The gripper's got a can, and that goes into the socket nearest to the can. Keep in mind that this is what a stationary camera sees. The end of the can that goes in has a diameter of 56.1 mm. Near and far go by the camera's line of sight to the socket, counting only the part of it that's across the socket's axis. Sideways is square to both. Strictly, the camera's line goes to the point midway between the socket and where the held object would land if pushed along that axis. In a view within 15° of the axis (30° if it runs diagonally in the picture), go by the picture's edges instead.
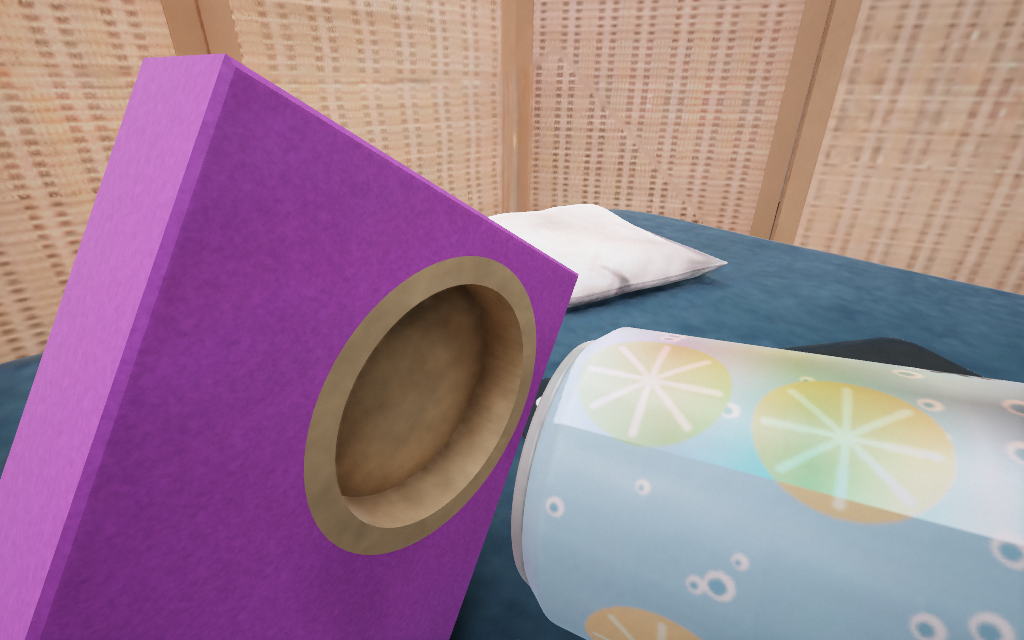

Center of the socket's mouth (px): (447, 406)
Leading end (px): (571, 457)
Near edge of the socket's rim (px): (362, 363)
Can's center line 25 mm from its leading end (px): (700, 498)
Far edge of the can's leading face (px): (601, 475)
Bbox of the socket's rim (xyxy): [335, 284, 522, 527]
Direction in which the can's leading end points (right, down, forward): [-0.85, -0.14, 0.50]
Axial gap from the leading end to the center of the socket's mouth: 34 mm

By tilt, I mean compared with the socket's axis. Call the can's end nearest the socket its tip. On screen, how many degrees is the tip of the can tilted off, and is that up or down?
9.5°, down

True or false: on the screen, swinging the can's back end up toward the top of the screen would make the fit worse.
True

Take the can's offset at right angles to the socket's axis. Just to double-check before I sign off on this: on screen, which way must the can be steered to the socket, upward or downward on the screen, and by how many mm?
Downward, 3 mm

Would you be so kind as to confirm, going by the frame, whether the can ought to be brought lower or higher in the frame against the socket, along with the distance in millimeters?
Lower, 3 mm

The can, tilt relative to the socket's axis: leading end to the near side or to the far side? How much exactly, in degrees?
Near side, 0.5°
